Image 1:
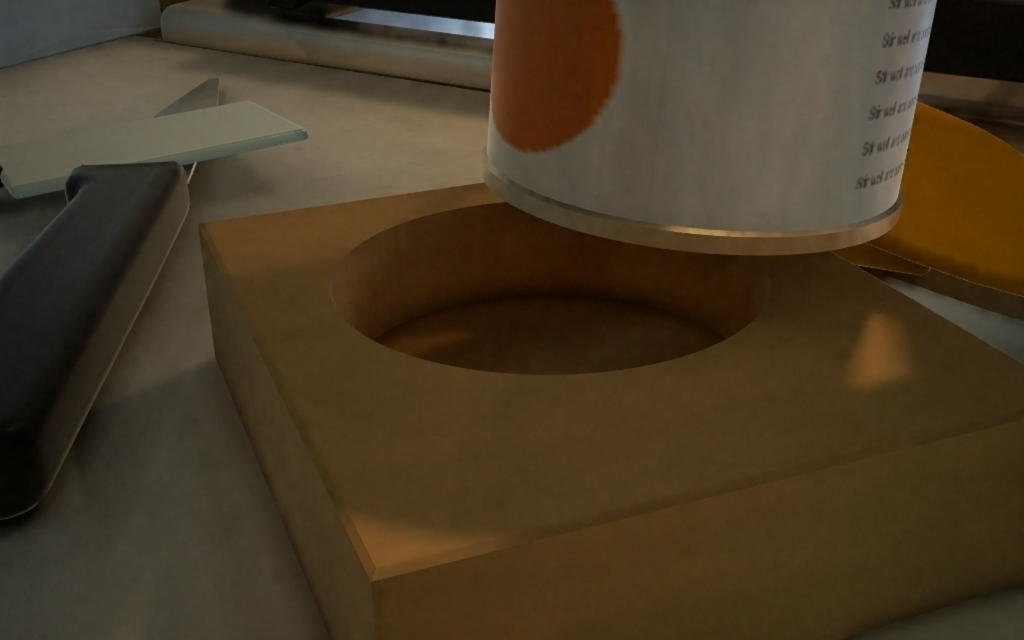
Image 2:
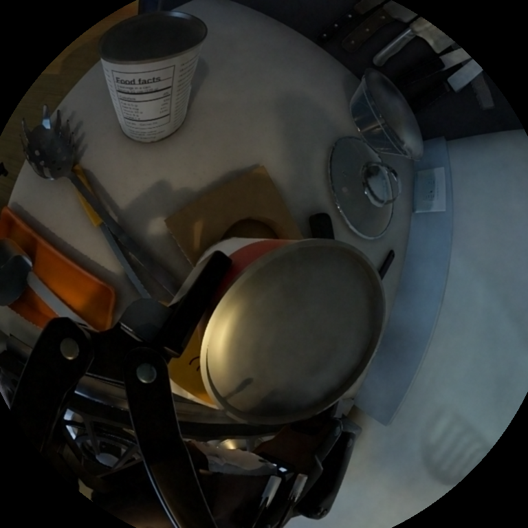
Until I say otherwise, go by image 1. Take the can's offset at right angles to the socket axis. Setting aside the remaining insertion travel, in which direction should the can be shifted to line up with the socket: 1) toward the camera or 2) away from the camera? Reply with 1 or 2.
1
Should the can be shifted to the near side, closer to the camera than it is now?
Yes
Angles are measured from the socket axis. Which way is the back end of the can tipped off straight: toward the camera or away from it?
The back end is tipped away from the camera.
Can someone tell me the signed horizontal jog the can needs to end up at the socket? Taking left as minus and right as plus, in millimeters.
-24.5 mm
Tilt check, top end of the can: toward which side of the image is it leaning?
Right
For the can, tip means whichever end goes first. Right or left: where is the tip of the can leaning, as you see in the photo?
left
